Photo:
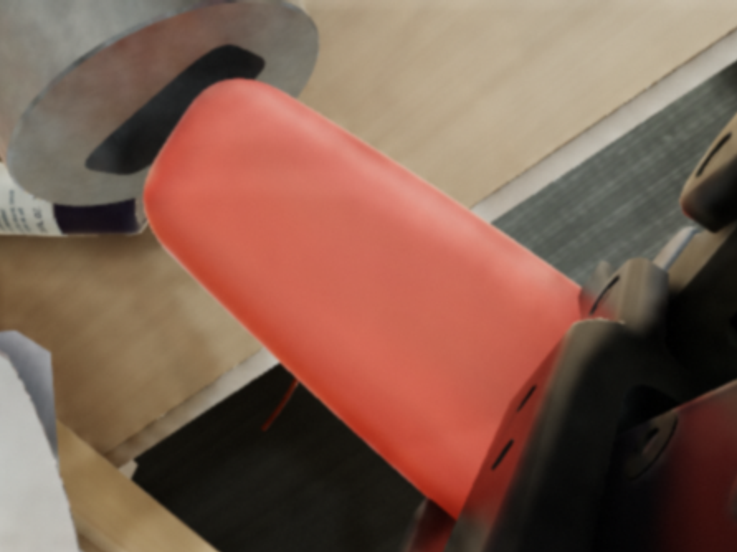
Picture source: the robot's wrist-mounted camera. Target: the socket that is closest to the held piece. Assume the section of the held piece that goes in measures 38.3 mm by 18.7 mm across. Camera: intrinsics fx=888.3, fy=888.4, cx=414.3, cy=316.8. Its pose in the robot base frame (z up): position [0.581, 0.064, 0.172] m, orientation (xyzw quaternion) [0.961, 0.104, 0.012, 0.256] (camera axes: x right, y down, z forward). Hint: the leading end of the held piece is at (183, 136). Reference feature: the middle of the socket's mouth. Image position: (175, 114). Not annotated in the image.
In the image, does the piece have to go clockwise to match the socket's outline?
No.
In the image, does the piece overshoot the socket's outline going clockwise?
Yes.
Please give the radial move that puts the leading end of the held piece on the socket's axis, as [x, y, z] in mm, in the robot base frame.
[0.8, -1.4, -2.5]
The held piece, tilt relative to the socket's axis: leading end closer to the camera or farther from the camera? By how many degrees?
Farther, 9°
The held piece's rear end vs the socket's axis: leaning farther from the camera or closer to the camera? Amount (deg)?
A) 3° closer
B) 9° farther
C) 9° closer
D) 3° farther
C
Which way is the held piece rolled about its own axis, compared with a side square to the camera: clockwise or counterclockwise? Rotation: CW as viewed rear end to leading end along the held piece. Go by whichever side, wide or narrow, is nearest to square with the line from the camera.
Counterclockwise
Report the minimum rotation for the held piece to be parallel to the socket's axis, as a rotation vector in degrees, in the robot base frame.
[8, -8, -18]
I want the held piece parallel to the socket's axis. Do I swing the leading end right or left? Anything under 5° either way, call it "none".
Right
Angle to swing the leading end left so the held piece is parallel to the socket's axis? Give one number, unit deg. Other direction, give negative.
-20
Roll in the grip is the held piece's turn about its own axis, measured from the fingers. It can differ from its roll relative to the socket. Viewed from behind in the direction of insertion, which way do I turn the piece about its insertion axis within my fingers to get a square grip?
Anticlockwise
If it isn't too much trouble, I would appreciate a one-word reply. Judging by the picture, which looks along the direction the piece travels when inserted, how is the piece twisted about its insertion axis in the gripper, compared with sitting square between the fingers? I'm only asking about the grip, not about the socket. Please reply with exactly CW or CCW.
CW
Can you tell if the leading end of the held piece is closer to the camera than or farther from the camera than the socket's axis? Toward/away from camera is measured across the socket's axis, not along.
Closer
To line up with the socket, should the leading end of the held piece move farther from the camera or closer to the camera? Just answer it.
Farther
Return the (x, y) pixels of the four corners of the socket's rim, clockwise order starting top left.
(70, 167), (220, 38), (276, 62), (137, 177)
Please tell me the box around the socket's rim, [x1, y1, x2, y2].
[70, 38, 276, 177]
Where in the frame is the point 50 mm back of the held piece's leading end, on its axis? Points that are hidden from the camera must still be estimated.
(383, 294)
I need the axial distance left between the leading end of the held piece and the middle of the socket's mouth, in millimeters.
6.1 mm
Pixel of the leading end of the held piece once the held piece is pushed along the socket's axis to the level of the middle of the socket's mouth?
(167, 110)
